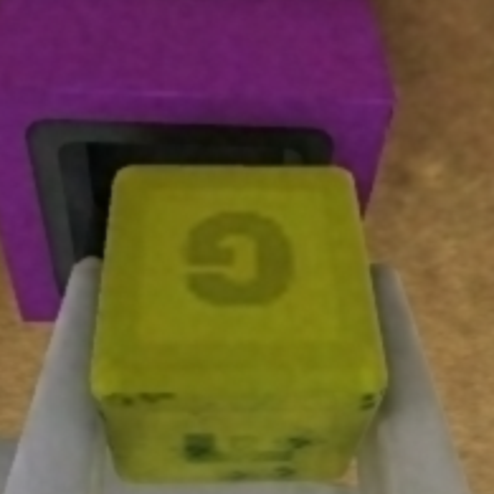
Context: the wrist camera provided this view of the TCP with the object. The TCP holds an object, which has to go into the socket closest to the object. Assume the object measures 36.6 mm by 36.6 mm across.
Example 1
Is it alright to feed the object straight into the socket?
Not yet. Swing the object's tail end 5° closer to the camera, pivoting on its leading end. Move the object 8.9 mm left and 8.5 mm farther from the camera. Then slide it straight in.

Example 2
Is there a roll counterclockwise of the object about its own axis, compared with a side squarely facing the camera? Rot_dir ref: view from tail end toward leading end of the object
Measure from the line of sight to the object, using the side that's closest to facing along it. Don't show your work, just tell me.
no

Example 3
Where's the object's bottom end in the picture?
[231, 229]

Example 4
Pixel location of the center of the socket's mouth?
[181, 226]

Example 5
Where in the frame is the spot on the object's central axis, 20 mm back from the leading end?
[233, 336]

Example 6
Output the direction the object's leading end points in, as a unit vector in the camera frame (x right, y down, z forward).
[-0.02, -0.76, 0.65]

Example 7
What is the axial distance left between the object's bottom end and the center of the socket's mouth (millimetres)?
7.7

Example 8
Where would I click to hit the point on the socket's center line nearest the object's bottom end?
[179, 259]

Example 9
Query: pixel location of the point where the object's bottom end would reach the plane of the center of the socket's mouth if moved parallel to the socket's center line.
[230, 196]
